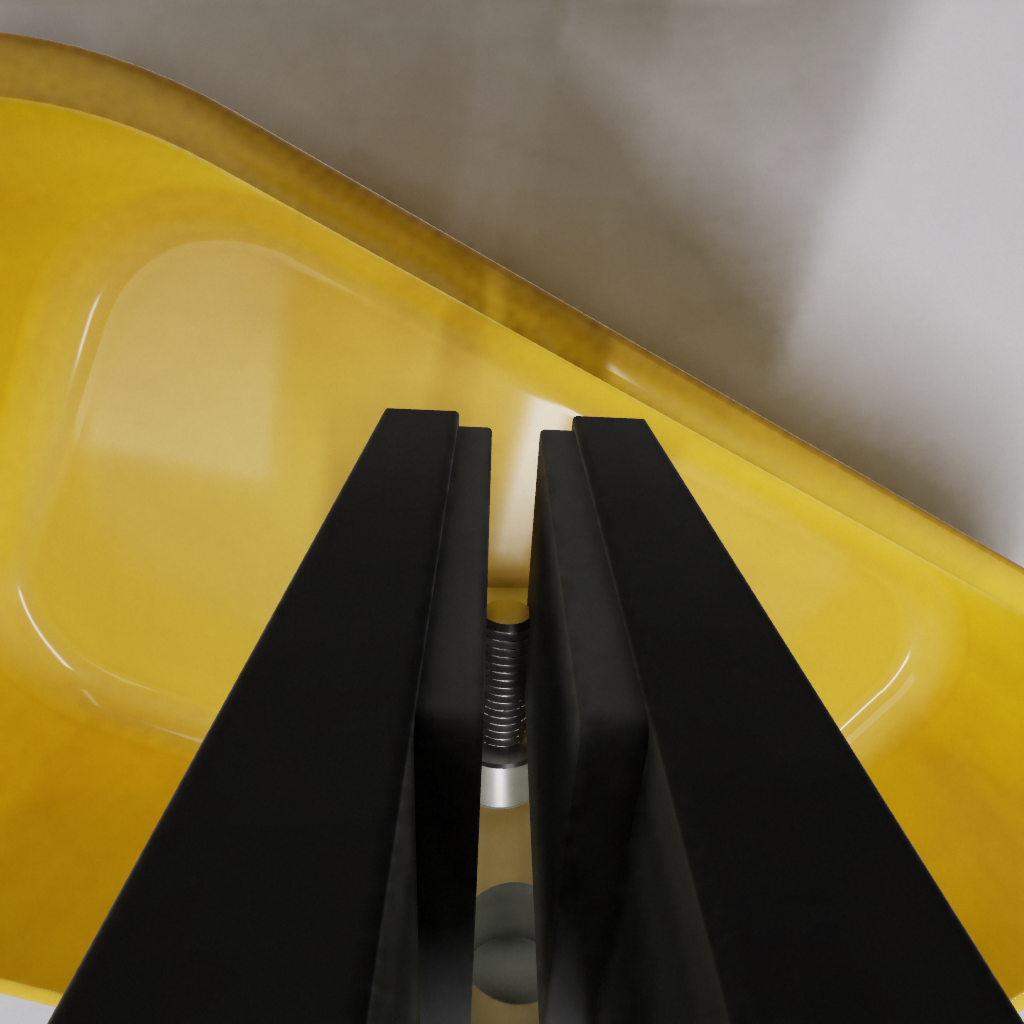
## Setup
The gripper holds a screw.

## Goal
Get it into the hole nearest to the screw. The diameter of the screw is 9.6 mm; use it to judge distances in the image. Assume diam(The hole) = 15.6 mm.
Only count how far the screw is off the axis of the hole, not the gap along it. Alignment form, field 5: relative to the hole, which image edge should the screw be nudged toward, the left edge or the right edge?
Right edge
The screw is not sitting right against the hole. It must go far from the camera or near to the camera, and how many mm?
Far from the camera, by 0.9 mm.
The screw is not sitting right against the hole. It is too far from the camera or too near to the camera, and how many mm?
Too near to the camera, by 0.9 mm.
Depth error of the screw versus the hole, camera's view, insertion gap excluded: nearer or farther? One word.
nearer
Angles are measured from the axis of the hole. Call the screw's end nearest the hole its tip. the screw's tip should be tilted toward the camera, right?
no
